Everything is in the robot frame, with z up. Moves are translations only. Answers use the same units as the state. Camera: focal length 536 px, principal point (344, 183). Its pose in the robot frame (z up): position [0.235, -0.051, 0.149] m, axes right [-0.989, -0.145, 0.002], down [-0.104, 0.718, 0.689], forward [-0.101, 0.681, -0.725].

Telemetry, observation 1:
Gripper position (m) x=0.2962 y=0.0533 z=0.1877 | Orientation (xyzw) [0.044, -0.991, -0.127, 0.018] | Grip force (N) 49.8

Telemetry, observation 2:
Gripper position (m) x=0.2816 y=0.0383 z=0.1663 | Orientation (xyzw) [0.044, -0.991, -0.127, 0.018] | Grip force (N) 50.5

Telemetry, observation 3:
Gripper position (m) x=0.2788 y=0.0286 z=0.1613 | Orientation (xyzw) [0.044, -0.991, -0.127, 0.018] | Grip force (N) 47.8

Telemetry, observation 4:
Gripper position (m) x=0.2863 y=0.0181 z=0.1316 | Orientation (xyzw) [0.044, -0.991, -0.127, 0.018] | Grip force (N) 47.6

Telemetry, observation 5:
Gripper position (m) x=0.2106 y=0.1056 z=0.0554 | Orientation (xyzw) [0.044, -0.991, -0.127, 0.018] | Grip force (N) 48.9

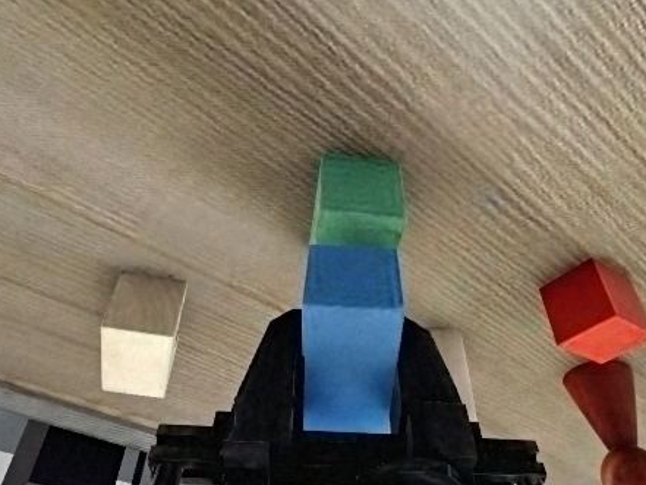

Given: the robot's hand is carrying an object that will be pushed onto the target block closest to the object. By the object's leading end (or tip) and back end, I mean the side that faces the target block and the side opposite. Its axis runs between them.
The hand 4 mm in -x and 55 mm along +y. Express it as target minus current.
x=-0.0040 y=0.0550 z=0.0000
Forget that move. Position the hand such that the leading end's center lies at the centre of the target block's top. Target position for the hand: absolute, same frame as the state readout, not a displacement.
x=0.2099 y=0.1018 z=0.0390
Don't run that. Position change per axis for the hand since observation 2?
x=-0.0710 y=0.0673 z=-0.1109
